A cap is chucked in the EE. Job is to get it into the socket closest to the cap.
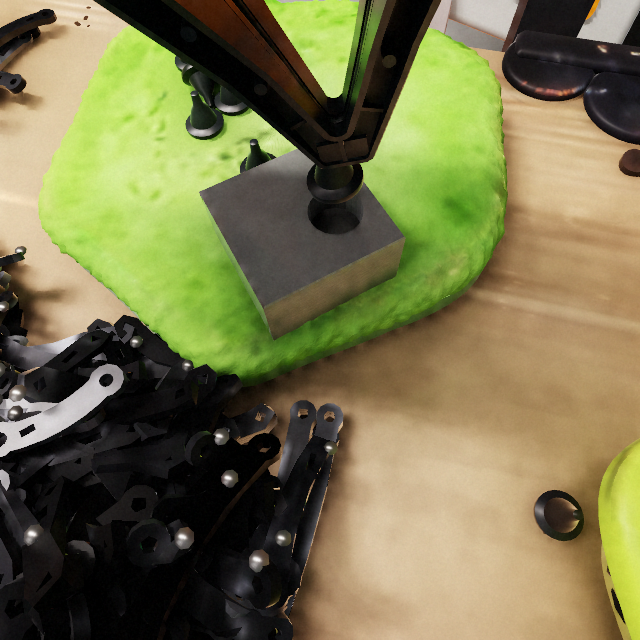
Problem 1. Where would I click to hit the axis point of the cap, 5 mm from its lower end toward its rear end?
(333, 171)

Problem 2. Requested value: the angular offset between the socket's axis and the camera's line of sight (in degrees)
37

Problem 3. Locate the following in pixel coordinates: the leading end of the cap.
(336, 183)

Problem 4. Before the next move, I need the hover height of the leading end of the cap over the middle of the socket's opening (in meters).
0.015

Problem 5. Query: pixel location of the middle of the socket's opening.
(335, 210)

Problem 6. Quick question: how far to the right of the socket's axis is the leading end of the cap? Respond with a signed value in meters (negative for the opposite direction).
0.000

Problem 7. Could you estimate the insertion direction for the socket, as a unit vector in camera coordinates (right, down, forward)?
[0.03, 0.40, 0.92]

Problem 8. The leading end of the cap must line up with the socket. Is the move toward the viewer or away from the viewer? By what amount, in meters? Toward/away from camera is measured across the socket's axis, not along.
0.002 m away

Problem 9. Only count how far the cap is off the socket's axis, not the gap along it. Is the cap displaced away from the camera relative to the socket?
No

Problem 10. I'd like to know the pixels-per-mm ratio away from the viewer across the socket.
2.7

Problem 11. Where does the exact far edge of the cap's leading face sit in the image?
(336, 161)

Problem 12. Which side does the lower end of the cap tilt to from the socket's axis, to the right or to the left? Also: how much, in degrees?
9° right

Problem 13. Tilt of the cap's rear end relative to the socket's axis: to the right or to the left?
left
